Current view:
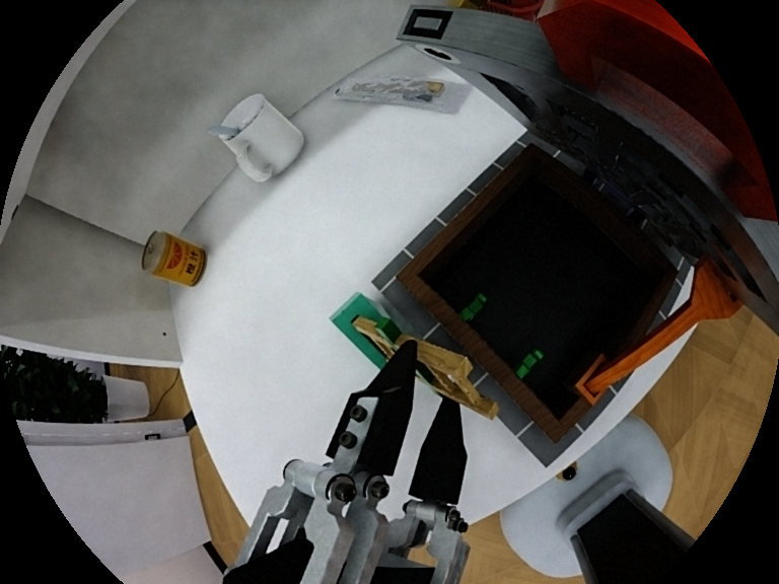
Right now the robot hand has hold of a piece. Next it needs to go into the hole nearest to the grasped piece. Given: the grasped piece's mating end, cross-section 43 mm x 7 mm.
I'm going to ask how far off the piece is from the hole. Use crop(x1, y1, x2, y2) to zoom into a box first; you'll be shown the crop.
crop(310, 190, 550, 430)
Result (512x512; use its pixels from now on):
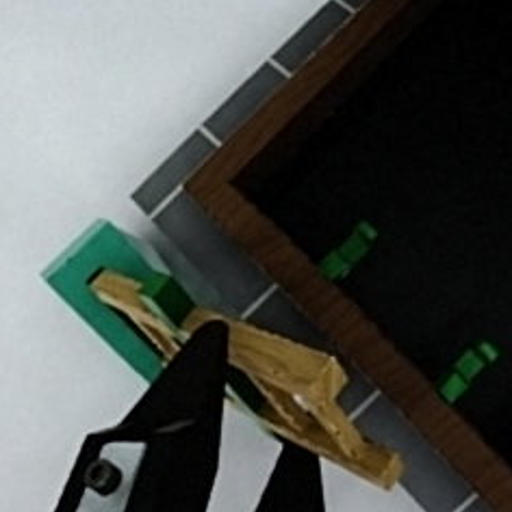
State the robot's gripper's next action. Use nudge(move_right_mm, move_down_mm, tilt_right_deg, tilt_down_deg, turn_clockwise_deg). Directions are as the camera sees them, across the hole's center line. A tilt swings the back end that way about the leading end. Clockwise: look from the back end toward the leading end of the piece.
nudge(3.0, 1.4, -11, -2, 0)
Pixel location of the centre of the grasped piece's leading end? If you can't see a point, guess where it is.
(139, 323)
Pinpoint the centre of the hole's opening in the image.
(138, 319)
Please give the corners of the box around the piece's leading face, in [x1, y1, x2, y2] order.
[88, 268, 184, 372]
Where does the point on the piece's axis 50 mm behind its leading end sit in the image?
(239, 373)
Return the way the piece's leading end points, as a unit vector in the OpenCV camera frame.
[-0.52, -0.09, 0.85]
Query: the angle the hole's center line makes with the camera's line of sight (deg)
22°
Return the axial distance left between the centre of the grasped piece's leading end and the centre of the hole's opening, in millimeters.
10.5 mm
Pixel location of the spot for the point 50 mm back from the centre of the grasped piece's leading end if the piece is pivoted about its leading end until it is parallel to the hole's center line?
(204, 372)
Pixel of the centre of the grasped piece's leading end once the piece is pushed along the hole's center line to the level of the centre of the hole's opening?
(129, 316)
